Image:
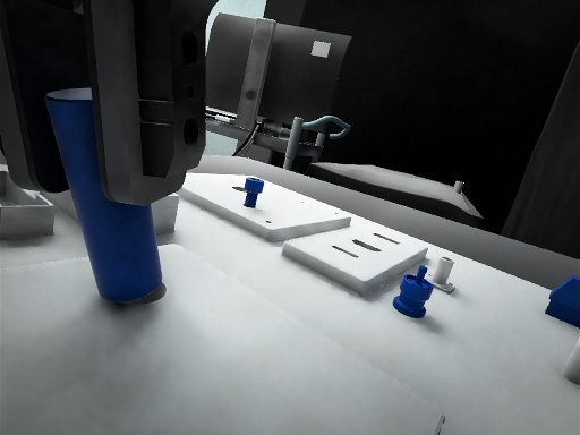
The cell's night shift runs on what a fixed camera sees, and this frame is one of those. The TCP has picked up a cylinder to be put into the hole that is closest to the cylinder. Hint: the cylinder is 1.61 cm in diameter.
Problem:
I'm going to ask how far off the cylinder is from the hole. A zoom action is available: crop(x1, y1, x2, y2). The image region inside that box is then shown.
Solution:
crop(10, 160, 200, 350)
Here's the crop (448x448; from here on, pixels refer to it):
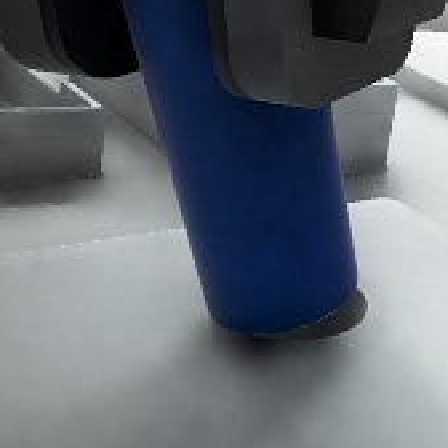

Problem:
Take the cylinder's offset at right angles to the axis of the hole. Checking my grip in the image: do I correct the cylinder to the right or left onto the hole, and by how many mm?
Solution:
Right, 1.1 mm

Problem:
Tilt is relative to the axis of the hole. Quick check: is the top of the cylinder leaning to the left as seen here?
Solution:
Yes.

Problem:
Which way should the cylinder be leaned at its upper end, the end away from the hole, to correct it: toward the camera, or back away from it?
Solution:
Back away from it

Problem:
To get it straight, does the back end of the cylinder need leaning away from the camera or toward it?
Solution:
Away from the camera

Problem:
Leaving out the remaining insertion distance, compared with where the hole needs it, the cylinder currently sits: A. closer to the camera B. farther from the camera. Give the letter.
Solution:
A

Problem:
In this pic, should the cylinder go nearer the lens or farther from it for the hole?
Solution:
Farther

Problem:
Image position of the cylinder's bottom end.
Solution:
x=285, y=290

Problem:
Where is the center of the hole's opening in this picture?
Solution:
x=294, y=301

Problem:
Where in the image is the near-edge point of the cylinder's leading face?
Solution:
x=281, y=335

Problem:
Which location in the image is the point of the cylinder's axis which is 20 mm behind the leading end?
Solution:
x=252, y=137

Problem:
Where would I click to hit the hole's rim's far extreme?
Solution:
x=298, y=269

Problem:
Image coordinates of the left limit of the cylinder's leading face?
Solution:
x=208, y=301

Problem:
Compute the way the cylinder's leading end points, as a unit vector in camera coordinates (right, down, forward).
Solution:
[-0.04, 0.88, 0.47]

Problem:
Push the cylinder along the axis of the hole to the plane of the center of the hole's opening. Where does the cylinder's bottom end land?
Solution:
x=282, y=316
